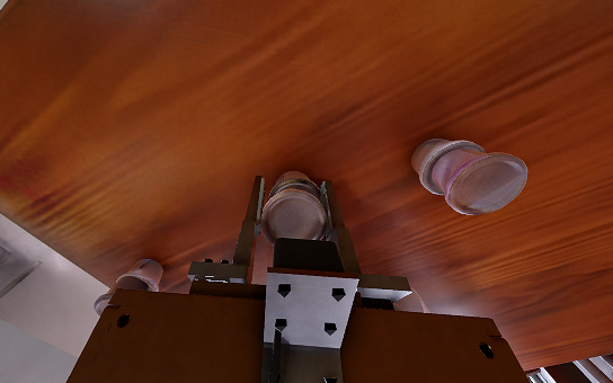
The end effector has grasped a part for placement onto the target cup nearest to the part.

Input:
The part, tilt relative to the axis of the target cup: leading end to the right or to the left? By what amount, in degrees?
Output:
left, 2°
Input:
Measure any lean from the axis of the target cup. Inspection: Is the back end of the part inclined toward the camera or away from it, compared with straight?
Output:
The back end is inclined 15° toward the camera.
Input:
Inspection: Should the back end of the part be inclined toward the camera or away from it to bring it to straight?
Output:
The back end should be inclined 15° away from the camera.
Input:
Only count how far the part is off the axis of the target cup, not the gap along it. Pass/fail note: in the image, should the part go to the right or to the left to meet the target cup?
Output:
To the right
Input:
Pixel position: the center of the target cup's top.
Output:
(295, 203)
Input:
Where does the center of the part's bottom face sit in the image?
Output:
(291, 207)
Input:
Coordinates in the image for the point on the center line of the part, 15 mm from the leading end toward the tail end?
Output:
(292, 216)
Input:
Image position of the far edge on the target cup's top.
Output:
(298, 224)
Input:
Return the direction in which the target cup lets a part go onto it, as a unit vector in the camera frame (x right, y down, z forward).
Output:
[0.03, -0.44, 0.90]
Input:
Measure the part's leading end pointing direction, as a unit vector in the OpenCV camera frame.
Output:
[0.04, -0.18, 0.98]
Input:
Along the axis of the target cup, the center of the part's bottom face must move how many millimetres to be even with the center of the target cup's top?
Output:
5.2 mm
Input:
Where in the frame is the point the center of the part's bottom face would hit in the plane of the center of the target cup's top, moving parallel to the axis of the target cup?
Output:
(290, 203)
